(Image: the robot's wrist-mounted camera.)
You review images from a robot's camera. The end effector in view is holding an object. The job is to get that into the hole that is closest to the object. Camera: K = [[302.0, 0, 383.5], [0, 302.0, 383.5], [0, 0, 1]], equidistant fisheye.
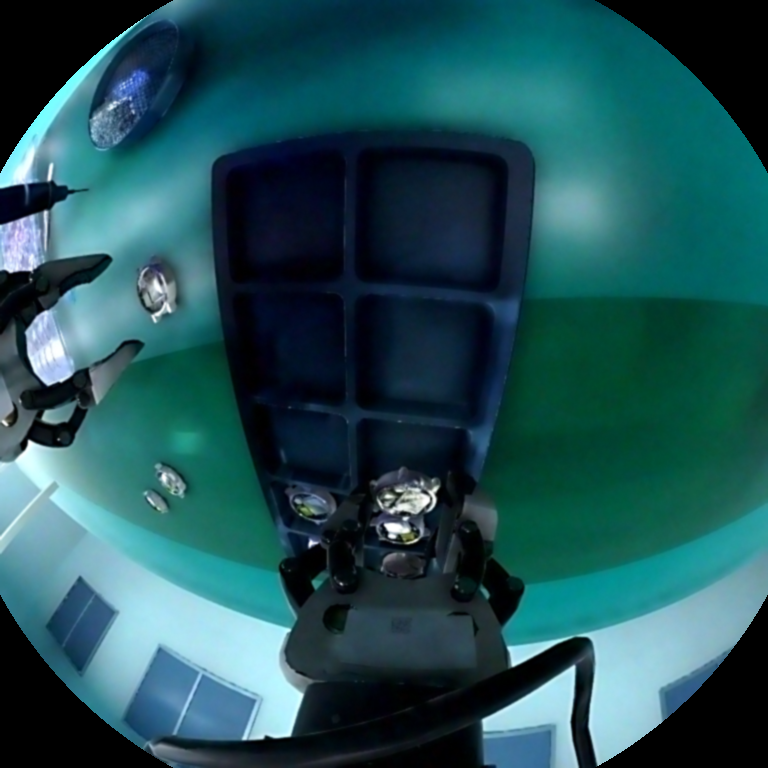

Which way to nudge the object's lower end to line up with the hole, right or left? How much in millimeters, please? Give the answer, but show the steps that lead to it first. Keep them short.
Leading end at (405, 488), hole at (409, 465)
Gap along the axis ≈ 8.6 mm
Pushed straight in, it lands at (407, 478)
Its miss has a component of 1.0 px left
Scale that way ≈ 1.66 px/mm
Offset = 1.0 / 1.66 = 0.6 mm
So: 0.6 mm right
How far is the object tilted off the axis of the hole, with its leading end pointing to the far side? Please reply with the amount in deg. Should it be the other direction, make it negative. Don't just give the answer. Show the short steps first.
If it were straight, the object would be seen about 47° from end-on
It's seen about 52° from end-on
Its rear end leans 52 - 47 = 5° to the far side, so its leading end points to the near side
So: -5
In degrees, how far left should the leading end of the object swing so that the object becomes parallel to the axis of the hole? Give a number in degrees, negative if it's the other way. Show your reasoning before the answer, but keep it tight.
Leading end at (405, 488)
10 mm back along its center line: (404, 501)
If it were straight, that would be at (403, 500)
The difference has a component of 1.2 px right
At about 1.75 px/mm, that's 1.2 / 1.75 = 0.7 mm
Its rear end leans asin(0.7 / 10) = 4° that way, so its leading end points left
So: -4
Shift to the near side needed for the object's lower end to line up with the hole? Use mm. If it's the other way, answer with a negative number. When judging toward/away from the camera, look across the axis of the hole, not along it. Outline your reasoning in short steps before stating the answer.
Leading end at (405, 488), hole at (409, 465)
Gap along the axis ≈ 8.6 mm
Pushed straight in, it lands at (407, 478)
Its miss has a component of 12.7 px to the far side
Scale that way ≈ 1.18 px/mm
Offset = 12.7 / 1.18 = 10.8 mm
So: +10.8
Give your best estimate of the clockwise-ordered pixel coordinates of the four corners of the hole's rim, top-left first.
(356, 416), (472, 429), (453, 504), (358, 492)
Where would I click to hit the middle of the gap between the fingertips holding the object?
(405, 493)
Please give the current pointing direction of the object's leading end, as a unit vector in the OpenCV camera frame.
[0.10, -0.54, 0.84]
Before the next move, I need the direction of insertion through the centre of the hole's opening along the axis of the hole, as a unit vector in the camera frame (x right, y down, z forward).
[0.16, -0.46, 0.87]
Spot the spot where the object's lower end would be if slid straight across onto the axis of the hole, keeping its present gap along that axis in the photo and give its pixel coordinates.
(408, 475)
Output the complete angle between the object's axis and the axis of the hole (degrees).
6
